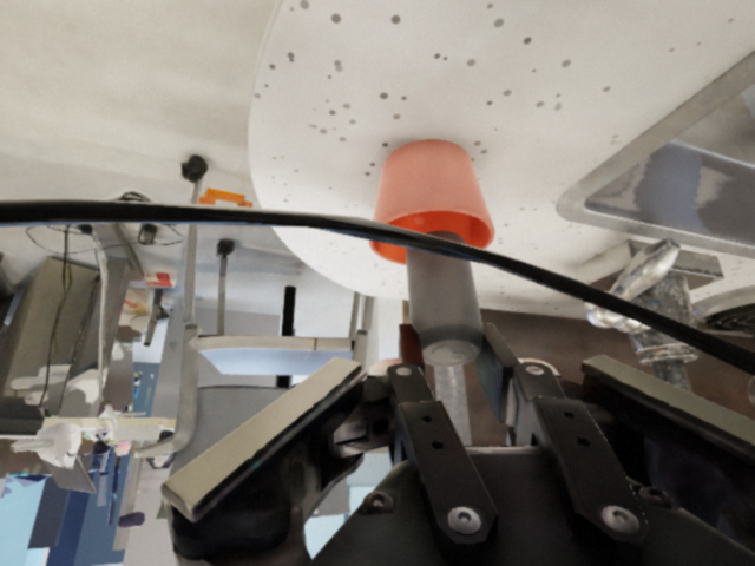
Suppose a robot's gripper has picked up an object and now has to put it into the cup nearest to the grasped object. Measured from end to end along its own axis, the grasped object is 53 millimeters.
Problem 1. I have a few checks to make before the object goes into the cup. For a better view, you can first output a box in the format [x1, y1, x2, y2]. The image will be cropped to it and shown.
[320, 170, 580, 430]
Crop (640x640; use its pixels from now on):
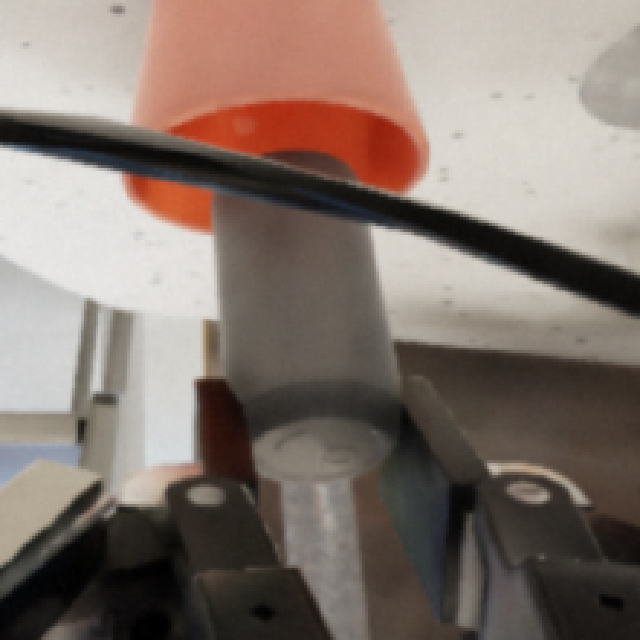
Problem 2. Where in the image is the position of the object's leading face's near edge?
(282, 143)
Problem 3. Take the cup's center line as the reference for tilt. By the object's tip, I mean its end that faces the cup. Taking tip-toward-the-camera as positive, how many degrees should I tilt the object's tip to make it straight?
15 degrees
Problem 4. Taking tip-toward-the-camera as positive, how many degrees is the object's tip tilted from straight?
-15 degrees
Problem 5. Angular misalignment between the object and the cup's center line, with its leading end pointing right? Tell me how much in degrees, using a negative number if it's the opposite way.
-3
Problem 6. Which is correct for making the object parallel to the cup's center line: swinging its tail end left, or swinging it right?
Left
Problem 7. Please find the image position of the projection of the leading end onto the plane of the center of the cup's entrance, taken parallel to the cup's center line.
(284, 174)
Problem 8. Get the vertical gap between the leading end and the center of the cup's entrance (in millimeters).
4.2
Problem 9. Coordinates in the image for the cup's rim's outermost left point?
(132, 188)
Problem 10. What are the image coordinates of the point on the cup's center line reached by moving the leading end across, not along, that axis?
(274, 197)
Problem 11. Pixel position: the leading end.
(285, 195)
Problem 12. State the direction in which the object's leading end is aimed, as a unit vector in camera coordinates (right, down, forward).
[-0.01, -0.80, 0.60]
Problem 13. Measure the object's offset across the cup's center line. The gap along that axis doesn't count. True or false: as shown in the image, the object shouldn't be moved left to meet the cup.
False
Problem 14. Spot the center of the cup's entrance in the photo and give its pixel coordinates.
(273, 177)
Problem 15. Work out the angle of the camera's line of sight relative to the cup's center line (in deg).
63
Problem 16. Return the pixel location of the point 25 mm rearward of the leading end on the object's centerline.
(299, 304)
